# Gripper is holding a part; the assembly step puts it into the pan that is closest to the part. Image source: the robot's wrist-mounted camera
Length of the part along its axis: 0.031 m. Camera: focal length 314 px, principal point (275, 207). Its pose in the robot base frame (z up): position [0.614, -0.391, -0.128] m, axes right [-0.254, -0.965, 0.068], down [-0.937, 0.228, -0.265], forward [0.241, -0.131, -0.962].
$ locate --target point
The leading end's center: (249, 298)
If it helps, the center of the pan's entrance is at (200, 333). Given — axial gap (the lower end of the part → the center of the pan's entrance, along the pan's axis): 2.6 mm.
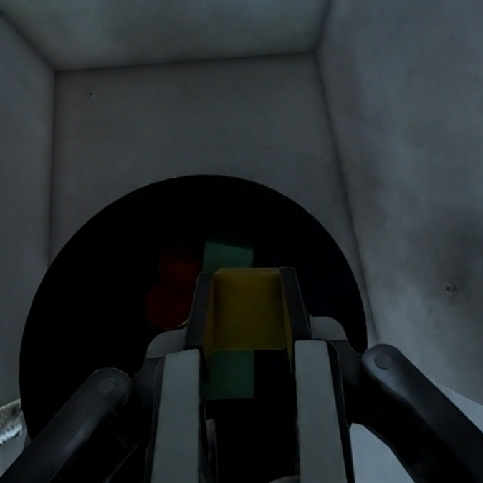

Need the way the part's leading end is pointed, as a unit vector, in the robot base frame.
[0.16, -0.03, -0.99]
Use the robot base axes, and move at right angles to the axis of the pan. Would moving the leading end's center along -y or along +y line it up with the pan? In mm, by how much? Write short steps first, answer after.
Move right ≈ -24.3 mm, along [-0.25, -0.97, 0.00]
Move down in the image ≈ 16.9 mm, along [-0.97, 0.25, 0.00]
y: -24.3 × -0.97 + 16.9 × 0.25 = 27.8 mm
Answer: 27.8 mm +y
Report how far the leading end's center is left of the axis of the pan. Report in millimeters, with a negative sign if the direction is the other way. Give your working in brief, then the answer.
Leading end at (249, 298), pan at (200, 333)
Gap along the axis ≈ 2.6 mm
Pushed straight in, it lands at (249, 298)
Its miss has a component of 47.2 px right
Scale that way ≈ 1.94 px/mm
Offset = 47.2 / 1.94 = 24.3 mm
Answer: -24.3
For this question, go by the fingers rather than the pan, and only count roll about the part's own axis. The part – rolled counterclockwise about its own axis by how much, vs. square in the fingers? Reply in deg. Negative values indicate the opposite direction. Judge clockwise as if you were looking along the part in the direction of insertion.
-4
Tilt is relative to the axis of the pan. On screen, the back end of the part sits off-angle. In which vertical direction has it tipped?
Down
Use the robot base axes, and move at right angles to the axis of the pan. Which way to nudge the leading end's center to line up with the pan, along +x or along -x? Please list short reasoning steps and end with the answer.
Move right ≈ -24.3 mm, along [-0.25, -0.97, 0.00]
Move down in the image ≈ 16.9 mm, along [-0.97, 0.25, 0.00]
x: -24.3 × -0.25 + 16.9 × -0.97 = -10.3 mm
Answer: -x
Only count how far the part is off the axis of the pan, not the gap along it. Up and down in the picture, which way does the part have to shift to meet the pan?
Down
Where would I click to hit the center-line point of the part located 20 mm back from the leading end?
(248, 306)
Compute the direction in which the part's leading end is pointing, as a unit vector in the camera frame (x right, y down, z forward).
[-0.08, 0.11, 0.99]
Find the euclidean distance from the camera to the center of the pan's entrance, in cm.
17.6 cm
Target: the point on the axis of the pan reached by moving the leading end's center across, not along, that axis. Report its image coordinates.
(199, 333)
